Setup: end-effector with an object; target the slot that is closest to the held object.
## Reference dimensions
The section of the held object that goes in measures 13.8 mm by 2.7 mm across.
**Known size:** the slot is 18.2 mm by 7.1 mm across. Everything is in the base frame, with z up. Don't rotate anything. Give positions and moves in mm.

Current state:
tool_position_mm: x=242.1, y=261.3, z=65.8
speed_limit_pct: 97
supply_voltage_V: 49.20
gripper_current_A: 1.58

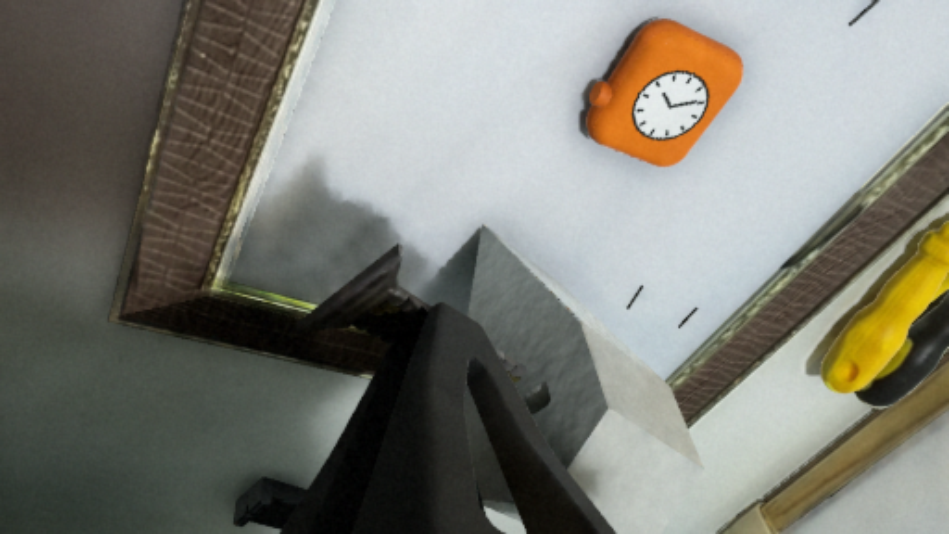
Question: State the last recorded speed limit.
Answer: 97%

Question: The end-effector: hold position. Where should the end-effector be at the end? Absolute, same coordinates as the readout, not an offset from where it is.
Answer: x=242.1, y=261.3, z=65.8
